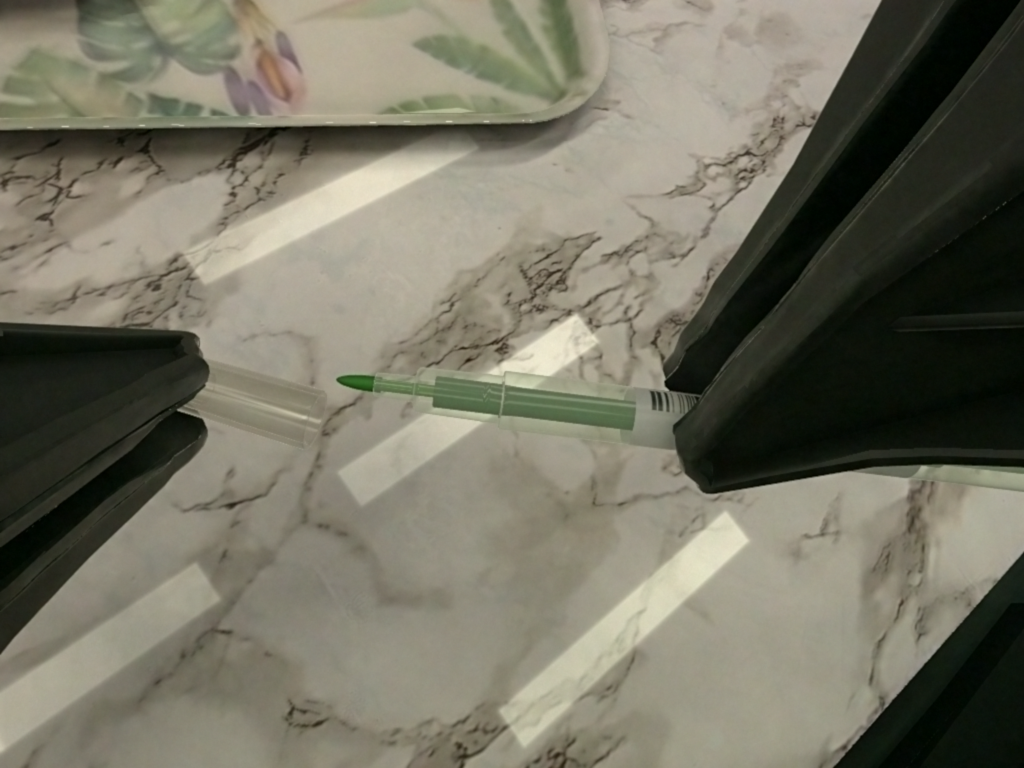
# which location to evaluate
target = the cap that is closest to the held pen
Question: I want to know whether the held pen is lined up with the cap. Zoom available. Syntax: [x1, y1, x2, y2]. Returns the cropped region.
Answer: [230, 230, 470, 470]
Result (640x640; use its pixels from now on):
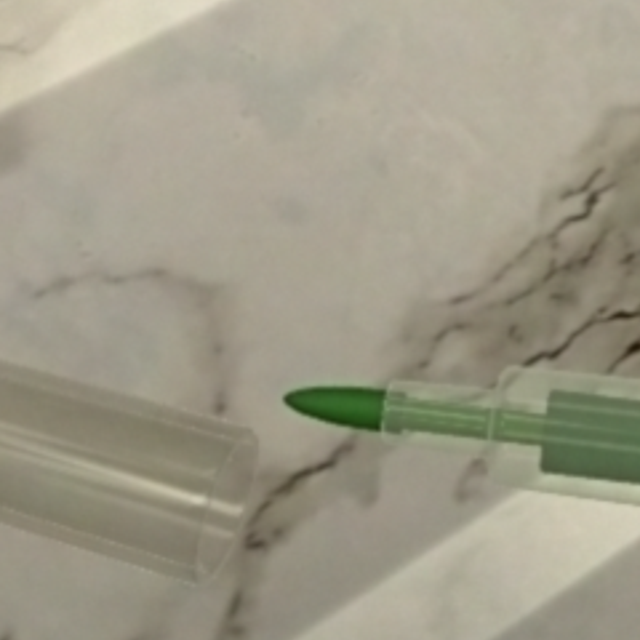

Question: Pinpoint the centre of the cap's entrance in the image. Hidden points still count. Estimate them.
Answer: [227, 507]

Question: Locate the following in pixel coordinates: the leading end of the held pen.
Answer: [282, 398]

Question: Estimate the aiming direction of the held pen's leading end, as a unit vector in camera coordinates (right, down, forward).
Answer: [-0.99, -0.12, -0.08]

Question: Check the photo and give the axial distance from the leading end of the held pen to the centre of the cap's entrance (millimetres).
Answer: 2 mm

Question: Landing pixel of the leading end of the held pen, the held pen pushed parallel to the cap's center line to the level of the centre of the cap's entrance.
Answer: [244, 387]

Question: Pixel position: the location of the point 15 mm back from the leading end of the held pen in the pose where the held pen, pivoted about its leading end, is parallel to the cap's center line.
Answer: [520, 468]

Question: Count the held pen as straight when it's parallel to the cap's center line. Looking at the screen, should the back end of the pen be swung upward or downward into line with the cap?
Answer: downward

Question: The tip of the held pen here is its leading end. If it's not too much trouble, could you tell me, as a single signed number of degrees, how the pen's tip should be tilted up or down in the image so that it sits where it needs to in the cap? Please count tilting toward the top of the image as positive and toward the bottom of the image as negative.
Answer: +10°

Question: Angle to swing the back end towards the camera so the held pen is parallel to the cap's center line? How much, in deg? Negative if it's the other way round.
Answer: +3

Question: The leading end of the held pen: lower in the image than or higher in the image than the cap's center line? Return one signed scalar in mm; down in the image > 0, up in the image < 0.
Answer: -7

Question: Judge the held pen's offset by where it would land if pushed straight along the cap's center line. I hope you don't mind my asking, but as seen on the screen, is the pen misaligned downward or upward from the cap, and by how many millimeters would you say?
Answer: Upward, 7 mm

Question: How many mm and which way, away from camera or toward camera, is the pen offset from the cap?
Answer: 5 mm toward the camera.

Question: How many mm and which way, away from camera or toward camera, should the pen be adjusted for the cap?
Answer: 5 mm away from the camera.
